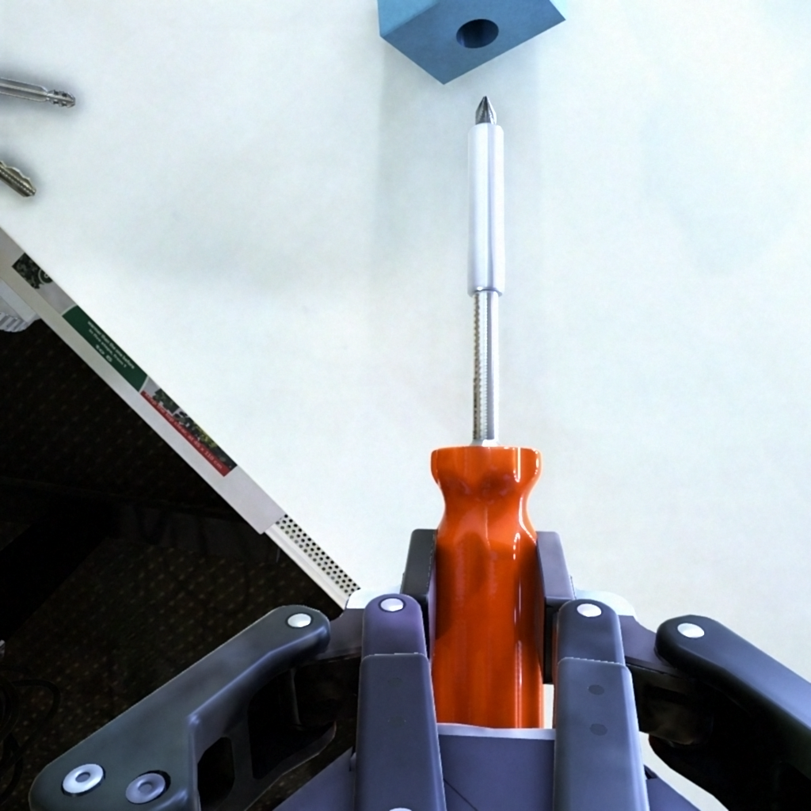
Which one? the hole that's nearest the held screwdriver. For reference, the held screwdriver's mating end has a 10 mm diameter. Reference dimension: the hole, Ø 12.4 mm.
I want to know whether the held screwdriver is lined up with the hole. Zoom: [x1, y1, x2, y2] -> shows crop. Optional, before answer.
[340, 0, 550, 210]
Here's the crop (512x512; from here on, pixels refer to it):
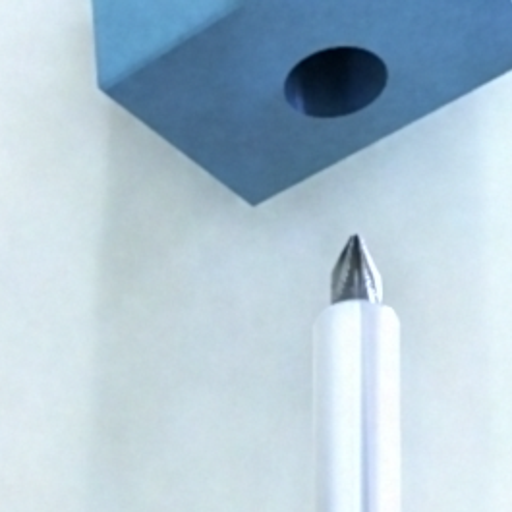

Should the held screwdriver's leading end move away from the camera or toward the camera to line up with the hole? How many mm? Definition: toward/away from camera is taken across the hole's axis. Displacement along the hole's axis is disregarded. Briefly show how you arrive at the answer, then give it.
Leading end at x=355, y=236, hole at x=335, y=83
Gap along the axis ≈ 18.1 mm
Pushed straight in, it lands at x=343, y=98
Its miss has a component of 16.7 px away from the camera
Scale that way ≈ 5.54 px/mm
Offset = 16.7 / 5.54 = 3.0 mm
Final answer: toward, 3.0 mm

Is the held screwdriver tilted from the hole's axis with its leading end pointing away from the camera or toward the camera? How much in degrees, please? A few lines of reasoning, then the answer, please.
Leading end at x=355, y=236
30 mm back along its center line: x=355, y=472
If it were straight, that would be at x=377, y=472
The difference has a component of 1.7 px toward the camera
At about 3.78 px/mm, that's 1.7 / 3.78 = 0.4 mm
Its tail end leans asin(0.4 / 30) = 1° that way, so its leading end points away from the camera
Final answer: away, 1°

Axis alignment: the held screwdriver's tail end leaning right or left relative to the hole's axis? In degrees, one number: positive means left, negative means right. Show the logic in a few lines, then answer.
Leading end at x=355, y=236
30 mm back along its center line: x=355, y=472
If it were straight, that would be at x=377, y=472
The difference has a component of 22.1 px left
At about 8.67 px/mm, that's 22.1 / 8.67 = 2.5 mm
Its tail end leans asin(2.5 / 30) = 5° that way, so its leading end points right
Final answer: 5
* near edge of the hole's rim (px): x=332, y=47
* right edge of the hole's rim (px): x=387, y=74
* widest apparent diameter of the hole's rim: 105 px
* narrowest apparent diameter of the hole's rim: 69 px
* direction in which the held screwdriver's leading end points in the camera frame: [0.02, -0.99, 0.15]
